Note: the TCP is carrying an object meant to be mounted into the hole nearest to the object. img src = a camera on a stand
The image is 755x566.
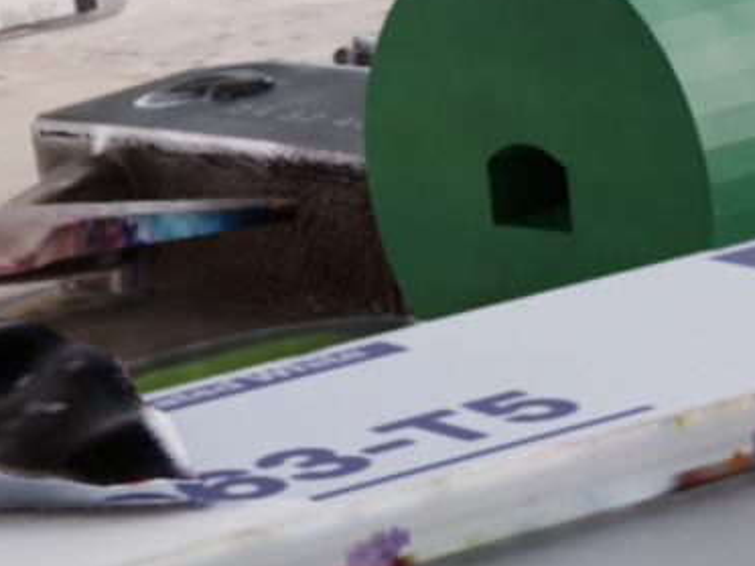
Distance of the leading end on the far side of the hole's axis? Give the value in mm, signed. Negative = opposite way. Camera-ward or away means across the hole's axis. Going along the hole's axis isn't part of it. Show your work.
Leading end at [291, 208], hole at [528, 186]
Gap along the axis ≈ 28.9 mm
Pushed straight in, it lands at [481, 158]
Its miss has a component of 38.3 px to the far side
Scale that way ≈ 5.56 px/mm
Offset = 38.3 / 5.56 = 6.9 mm
Answer: 6.9
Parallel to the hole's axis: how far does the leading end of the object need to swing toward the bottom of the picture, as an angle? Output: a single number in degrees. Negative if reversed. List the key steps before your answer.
Leading end at [291, 208]
30 mm back along its center line: [79, 226]
If it were straight, that would be at [81, 264]
The difference has a component of 36.4 px toward the top of the picture
At about 9.12 px/mm, that's 36.4 / 9.12 = 4.0 mm
Its rear end leans asin(4.0 / 30) = 8° that way, so its leading end points toward the bottom of the picture
Answer: -8
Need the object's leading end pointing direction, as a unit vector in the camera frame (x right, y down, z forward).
[0.79, -0.08, 0.61]
